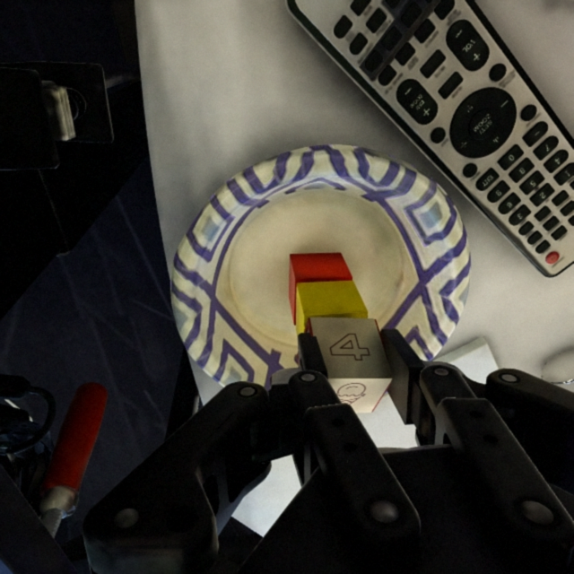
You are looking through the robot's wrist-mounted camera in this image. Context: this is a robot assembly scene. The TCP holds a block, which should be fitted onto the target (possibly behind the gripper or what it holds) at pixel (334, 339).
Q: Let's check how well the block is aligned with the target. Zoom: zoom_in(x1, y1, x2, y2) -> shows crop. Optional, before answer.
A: zoom_in(240, 270, 440, 470)
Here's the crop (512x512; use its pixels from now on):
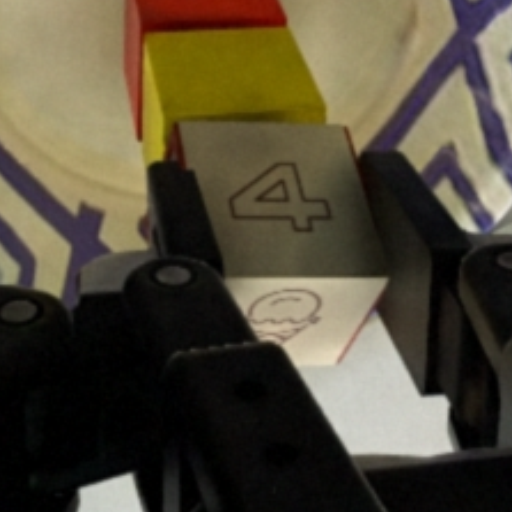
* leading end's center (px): [241, 172]
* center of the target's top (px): [242, 179]
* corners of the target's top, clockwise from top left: [162, 117], [329, 107], [314, 235], [160, 246]
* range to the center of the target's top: 19.3 cm
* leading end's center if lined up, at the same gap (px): [248, 199]

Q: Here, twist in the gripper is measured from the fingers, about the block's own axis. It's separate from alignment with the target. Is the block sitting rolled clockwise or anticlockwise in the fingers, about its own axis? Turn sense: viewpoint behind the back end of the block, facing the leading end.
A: clockwise

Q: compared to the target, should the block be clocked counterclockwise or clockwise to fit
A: counterclockwise

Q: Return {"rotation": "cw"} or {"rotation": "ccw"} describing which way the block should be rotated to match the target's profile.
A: {"rotation": "ccw"}

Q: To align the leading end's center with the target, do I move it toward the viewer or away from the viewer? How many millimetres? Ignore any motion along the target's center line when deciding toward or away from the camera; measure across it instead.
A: 6 mm away

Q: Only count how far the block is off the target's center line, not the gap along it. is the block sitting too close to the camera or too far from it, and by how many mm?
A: too close to the camera, 6 mm

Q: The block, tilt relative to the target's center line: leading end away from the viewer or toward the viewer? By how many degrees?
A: 15.3° toward

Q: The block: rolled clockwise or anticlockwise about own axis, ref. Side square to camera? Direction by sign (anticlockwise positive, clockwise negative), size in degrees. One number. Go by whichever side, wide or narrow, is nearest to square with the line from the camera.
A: -20.7

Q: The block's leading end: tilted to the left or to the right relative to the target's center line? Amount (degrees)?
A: 4.4° right

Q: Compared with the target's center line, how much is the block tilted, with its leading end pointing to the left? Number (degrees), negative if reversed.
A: -4.4
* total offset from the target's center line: 6 mm
